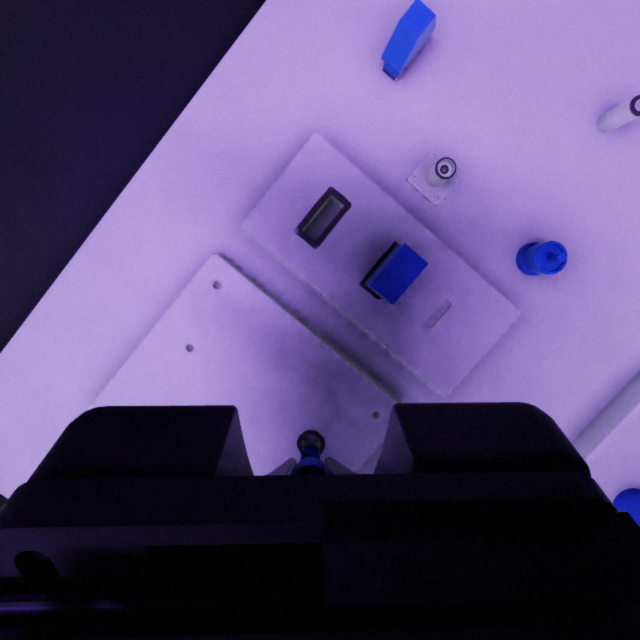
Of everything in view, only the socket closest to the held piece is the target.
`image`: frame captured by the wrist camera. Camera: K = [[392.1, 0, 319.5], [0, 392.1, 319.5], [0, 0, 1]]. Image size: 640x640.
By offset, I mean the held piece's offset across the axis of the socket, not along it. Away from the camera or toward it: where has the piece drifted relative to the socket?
Away from it
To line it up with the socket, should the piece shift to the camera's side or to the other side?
the camera's side
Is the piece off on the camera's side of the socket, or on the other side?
the other side
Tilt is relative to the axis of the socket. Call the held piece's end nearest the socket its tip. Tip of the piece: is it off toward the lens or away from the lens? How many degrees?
Away from the lens, 4.1°
